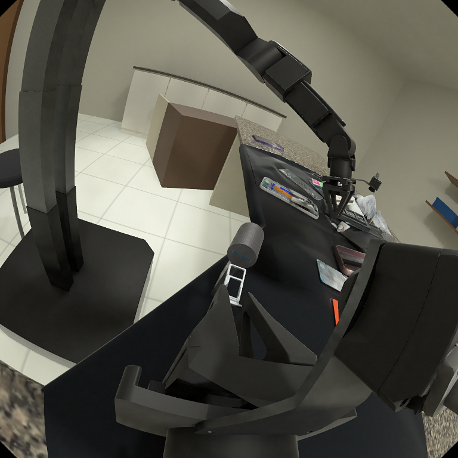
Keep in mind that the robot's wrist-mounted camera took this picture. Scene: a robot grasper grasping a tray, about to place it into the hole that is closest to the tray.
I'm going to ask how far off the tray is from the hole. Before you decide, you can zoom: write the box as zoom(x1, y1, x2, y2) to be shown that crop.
zoom(180, 220, 280, 320)
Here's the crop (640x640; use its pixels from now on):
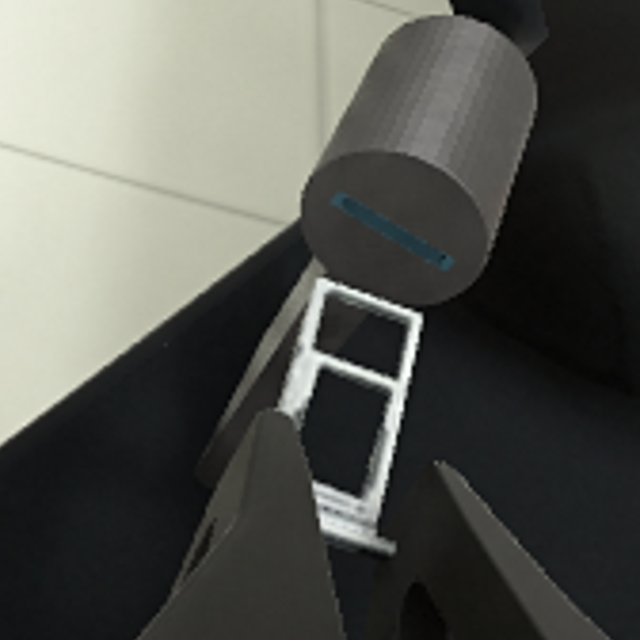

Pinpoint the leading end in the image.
[369, 296]

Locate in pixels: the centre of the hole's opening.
[392, 231]

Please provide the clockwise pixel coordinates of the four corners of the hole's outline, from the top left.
[345, 195], [447, 255], [438, 266], [338, 206]

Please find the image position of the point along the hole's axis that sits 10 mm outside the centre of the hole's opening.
[372, 277]

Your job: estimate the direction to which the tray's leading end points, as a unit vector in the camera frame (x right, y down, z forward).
[0.22, -0.76, 0.61]

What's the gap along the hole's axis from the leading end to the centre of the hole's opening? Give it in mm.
14.0 mm

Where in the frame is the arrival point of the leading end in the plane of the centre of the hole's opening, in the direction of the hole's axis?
[397, 231]

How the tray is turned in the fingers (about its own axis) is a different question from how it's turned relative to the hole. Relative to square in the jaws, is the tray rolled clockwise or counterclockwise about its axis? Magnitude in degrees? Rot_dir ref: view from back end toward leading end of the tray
0°

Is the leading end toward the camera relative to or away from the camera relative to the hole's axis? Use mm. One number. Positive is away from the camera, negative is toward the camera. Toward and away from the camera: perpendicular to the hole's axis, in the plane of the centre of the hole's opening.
-0.3

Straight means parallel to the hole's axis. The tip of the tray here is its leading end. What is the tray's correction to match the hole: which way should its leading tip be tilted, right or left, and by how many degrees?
Right, 9 degrees

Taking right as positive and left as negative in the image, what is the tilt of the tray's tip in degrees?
-9°

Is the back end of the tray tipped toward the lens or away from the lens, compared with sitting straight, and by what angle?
Away from the lens, 18°
